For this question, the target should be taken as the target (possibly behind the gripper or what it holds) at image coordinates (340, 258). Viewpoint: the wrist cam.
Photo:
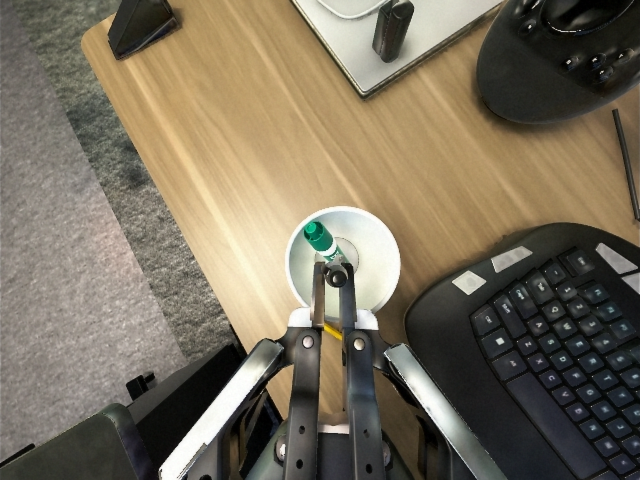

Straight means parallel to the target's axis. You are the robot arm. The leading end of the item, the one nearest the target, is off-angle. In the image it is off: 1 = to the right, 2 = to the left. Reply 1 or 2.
2
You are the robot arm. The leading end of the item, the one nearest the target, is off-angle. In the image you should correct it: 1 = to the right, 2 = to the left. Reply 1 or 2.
1
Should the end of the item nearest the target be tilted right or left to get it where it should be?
right
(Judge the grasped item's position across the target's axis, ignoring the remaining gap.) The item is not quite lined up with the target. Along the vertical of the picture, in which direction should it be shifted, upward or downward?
Upward
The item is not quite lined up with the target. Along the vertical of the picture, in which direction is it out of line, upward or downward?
Downward
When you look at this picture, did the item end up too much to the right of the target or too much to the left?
left
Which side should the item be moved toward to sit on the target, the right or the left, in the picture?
right
